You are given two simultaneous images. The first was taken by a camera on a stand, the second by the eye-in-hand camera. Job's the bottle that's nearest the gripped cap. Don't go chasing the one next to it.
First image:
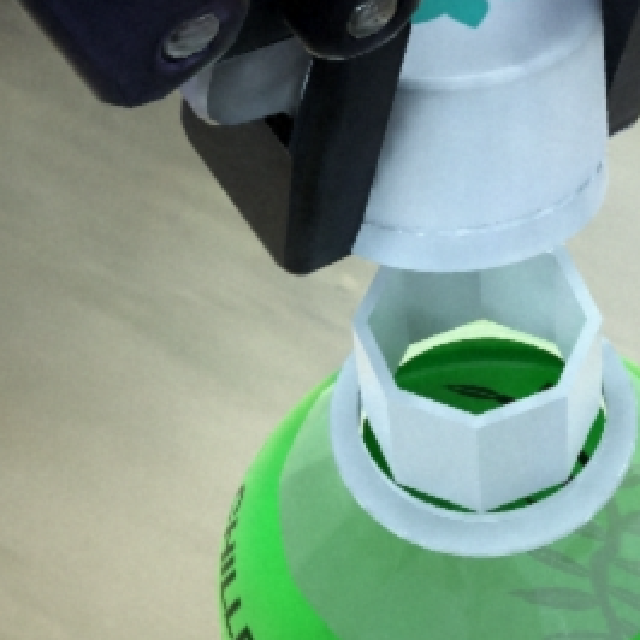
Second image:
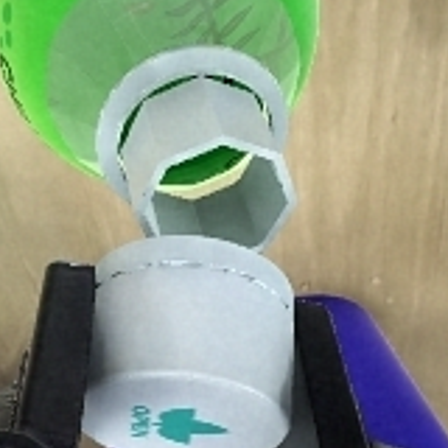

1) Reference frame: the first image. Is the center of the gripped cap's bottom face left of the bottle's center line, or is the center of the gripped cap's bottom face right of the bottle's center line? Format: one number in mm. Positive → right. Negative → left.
-1
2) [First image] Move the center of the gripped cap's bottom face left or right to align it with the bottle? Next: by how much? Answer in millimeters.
Right, 1 mm
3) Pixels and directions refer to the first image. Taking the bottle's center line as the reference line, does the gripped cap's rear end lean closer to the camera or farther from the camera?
Farther
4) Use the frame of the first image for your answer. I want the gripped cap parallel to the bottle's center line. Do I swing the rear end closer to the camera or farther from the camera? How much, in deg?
Closer, 21 degrees
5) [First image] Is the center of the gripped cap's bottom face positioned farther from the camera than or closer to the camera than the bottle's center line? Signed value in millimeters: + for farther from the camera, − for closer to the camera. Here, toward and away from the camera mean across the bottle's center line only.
+10
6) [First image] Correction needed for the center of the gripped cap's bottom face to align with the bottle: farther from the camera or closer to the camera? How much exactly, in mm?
Closer, 10 mm
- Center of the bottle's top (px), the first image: (477, 319)
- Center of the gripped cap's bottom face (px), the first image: (454, 184)
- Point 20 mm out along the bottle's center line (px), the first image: (471, 203)
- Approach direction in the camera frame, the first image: [-0.01, 0.49, 0.87]
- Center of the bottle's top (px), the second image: (216, 207)
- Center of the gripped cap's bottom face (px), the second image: (190, 294)
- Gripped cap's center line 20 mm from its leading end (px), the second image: (179, 421)
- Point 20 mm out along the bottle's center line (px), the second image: (247, 299)
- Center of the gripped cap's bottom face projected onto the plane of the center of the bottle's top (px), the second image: (179, 252)
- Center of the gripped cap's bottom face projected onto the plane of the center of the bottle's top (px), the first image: (458, 240)
